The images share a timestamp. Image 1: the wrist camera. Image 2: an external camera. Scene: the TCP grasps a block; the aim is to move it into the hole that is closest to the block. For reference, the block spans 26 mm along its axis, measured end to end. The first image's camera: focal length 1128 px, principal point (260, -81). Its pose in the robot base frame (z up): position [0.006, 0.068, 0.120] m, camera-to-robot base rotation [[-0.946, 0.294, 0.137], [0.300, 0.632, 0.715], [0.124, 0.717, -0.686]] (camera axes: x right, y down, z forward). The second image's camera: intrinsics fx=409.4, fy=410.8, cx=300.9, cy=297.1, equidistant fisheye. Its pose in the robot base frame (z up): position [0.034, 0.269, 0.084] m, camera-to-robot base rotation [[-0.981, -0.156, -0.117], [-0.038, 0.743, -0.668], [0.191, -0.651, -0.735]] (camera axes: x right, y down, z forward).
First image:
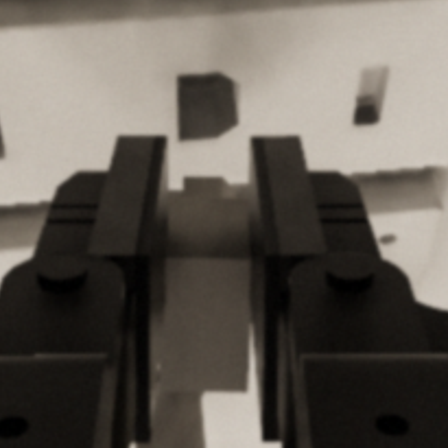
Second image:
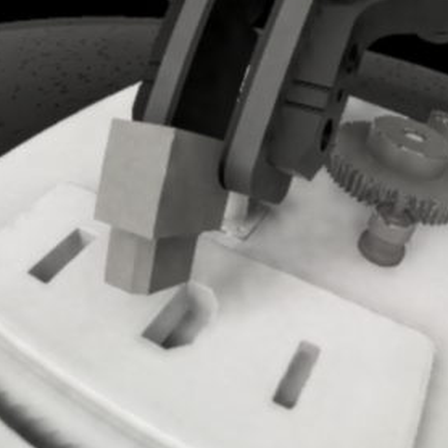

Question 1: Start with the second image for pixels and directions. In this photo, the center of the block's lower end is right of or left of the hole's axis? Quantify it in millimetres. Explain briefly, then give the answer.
Leading end at (151, 280), hole at (184, 315)
Gap along the axis ≈ 16.7 mm
Pushed straight in, it lands at (158, 336)
Its miss has a component of 27.4 px left
Scale that way ≈ 4.68 px/mm
Offset = 27.4 / 4.68 = 5.9 mm
Answer: left, 5.9 mm
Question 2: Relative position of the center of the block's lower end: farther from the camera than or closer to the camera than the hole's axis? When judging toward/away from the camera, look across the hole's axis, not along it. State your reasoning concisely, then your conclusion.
The second image: leading end at (151, 280), hole at (184, 315)
The first image: leading end at (208, 224), hole at (208, 107)
Let g be the gap along the axis, d the offset away from the second image's camera, and s the offset to the right in the second image
s ≈ -5.9 mm
In the second image it looks 6.3 mm out along the axis: 0.62 g + 0.78 d + 0.04 s = 6.3
In the first image it looks 17.9 mm out along the axis: 0.83 g - 0.47 d - 0.31 s = 17.9
Solving: g = 16.6 mm, d = -4.8 mm
Answer: closer
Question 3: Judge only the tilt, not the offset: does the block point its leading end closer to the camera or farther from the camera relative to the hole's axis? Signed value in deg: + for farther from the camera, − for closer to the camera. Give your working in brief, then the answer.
If it were straight, the block would be seen about 43° from end-on
It's seen about 71° from end-on
Its back end leans 71 - 43 = 28° farther from the camera, so its leading end points closer to the camera
Answer: -28
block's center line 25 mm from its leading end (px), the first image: (205, 322)
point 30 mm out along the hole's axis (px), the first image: (228, 280)
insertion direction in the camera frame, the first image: [-0.12, -0.72, 0.69]
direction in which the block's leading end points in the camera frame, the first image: [-0.03, -0.28, 0.96]
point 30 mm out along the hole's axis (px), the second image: (182, 200)
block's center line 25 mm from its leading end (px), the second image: (180, 136)
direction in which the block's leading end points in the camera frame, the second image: [-0.26, 0.92, 0.29]
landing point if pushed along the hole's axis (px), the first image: (198, 134)
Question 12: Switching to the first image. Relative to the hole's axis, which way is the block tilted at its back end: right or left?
left
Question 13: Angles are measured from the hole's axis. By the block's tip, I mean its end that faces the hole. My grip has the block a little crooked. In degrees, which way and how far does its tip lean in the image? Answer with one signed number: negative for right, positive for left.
-4°
